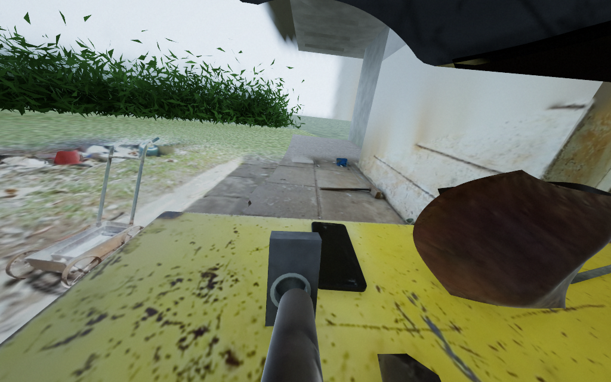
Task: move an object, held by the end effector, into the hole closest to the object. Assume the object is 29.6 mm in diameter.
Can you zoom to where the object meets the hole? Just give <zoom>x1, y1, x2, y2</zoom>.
<zoom>220, 232, 370, 382</zoom>
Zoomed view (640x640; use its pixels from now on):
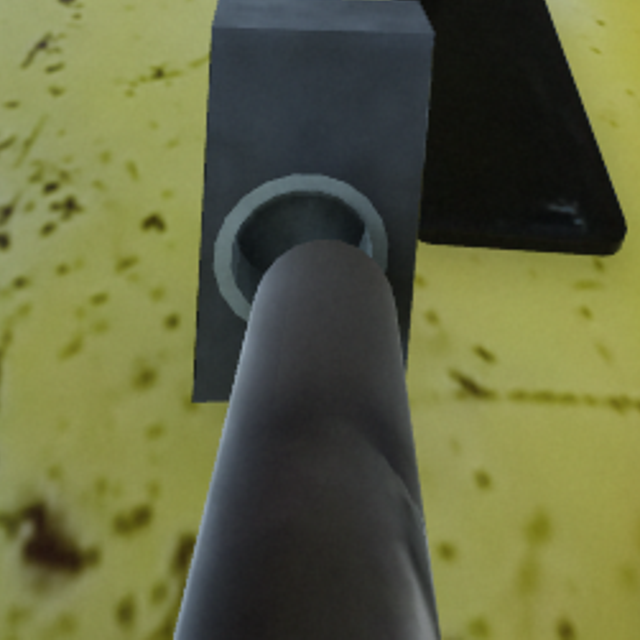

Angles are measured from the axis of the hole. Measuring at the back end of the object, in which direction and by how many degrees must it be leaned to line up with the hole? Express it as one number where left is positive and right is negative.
-3.5°

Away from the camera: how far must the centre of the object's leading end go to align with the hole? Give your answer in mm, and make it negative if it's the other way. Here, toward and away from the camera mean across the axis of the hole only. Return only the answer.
-8.2

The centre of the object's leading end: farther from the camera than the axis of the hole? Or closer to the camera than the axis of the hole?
Farther

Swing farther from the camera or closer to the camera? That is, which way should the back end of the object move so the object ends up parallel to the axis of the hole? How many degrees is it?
14.1° farther

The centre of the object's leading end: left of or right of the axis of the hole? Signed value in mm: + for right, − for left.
+4.1
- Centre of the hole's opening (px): (301, 256)
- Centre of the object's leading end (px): (324, 315)
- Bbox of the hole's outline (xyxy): [230, 190, 372, 320]
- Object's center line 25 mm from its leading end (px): (320, 386)
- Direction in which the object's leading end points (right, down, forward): [-0.03, 0.13, 0.99]
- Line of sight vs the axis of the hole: 35.6°
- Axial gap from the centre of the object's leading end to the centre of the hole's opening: 7.7 mm
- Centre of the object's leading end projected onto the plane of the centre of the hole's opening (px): (322, 289)
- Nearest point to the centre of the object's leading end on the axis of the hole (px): (302, 281)
